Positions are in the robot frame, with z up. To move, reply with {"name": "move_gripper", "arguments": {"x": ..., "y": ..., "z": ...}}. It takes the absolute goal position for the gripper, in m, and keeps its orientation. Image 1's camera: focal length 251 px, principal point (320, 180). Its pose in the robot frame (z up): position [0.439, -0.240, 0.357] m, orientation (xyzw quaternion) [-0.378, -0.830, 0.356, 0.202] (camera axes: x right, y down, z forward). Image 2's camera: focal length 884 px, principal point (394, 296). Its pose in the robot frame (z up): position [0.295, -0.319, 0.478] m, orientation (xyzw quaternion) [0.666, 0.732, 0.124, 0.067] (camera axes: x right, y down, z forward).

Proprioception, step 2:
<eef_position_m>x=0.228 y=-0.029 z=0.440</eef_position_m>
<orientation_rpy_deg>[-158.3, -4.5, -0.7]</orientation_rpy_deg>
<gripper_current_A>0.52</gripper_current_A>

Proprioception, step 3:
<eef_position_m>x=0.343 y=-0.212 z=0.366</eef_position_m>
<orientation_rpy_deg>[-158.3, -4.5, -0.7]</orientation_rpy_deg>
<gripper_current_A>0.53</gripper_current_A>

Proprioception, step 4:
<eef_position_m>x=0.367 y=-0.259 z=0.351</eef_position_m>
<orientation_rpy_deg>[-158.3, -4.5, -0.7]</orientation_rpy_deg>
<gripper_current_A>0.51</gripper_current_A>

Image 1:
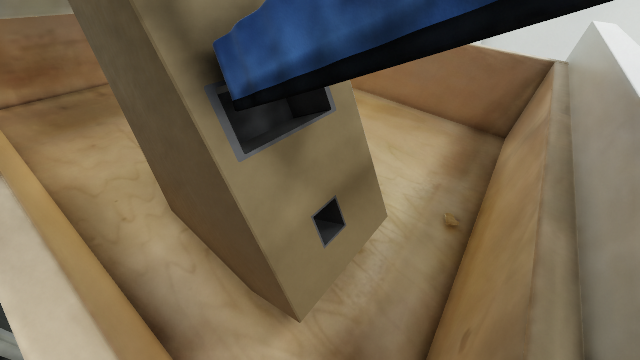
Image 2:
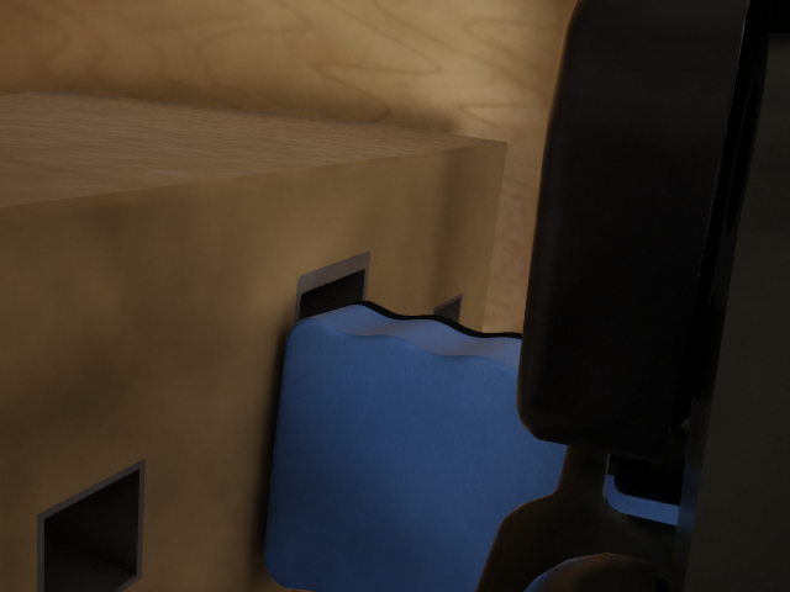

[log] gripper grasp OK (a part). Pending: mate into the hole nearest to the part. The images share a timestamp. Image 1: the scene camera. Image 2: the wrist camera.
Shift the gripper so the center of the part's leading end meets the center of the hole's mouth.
{"name": "move_gripper", "arguments": {"x": 0.367, "y": -0.255, "z": 0.340}}
